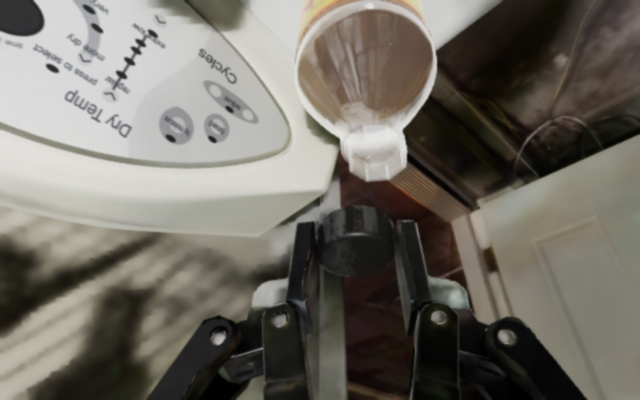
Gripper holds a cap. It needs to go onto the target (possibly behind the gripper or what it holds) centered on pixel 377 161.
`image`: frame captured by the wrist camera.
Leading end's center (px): (355, 229)
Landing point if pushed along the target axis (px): (352, 185)
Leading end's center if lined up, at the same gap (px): (383, 206)
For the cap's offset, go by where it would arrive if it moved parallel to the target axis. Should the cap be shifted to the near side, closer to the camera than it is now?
Yes
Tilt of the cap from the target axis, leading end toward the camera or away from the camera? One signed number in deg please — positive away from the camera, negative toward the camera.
0
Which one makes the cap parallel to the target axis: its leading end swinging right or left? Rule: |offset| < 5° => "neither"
neither
